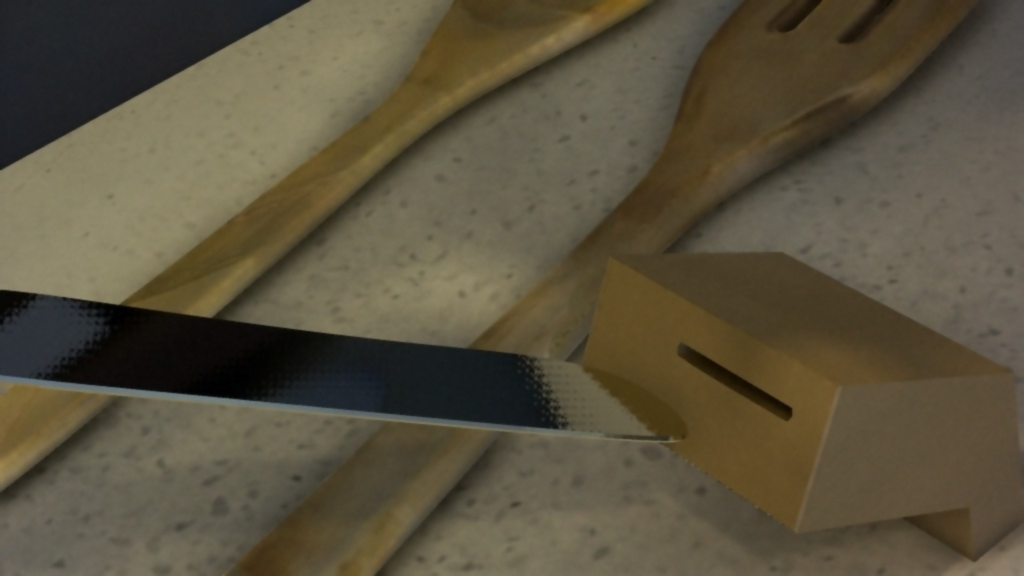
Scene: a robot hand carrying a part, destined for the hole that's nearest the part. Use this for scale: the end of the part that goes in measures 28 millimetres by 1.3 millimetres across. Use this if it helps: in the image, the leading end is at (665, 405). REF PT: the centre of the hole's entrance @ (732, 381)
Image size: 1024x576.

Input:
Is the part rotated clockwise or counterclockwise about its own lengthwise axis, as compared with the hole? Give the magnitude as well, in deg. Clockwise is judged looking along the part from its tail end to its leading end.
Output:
Clockwise, 4 degrees

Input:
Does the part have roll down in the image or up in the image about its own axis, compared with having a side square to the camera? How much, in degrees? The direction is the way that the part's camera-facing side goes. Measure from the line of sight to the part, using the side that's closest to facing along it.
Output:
Down, 26 degrees

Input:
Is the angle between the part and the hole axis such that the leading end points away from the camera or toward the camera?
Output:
Away

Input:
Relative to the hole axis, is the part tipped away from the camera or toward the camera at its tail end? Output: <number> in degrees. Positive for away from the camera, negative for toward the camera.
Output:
-4

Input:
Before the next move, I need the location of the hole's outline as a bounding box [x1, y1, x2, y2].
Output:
[677, 344, 792, 419]

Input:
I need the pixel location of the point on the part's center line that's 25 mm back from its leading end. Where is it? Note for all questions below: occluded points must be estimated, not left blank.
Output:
(562, 397)

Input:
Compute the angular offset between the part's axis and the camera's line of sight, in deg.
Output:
42 degrees

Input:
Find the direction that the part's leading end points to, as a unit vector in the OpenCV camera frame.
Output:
[0.72, 0.09, 0.68]

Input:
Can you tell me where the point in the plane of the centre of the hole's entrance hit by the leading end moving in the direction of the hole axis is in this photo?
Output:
(734, 399)
